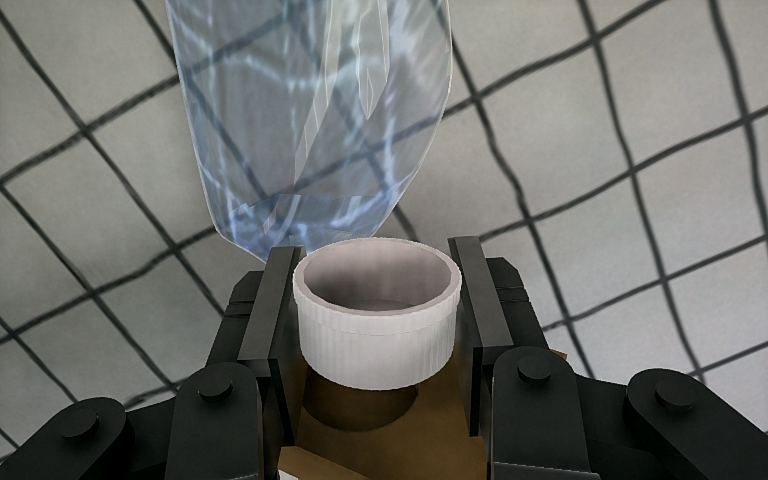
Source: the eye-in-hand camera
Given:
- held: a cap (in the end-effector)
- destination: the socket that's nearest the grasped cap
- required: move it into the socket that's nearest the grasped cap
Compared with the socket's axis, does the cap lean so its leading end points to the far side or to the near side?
Near side
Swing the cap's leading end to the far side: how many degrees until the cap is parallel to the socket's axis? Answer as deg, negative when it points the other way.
14
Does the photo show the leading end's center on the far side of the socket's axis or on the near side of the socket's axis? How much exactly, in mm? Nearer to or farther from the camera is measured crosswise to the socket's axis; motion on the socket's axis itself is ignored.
15 mm to the near side
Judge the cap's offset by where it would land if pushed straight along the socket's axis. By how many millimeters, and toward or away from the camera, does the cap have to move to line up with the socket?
15 mm away from the camera.
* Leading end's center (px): (377, 343)
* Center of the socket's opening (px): (358, 376)
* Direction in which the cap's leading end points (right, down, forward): [-0.01, 0.91, 0.42]
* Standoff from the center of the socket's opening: 29 mm
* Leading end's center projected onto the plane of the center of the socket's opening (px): (376, 426)
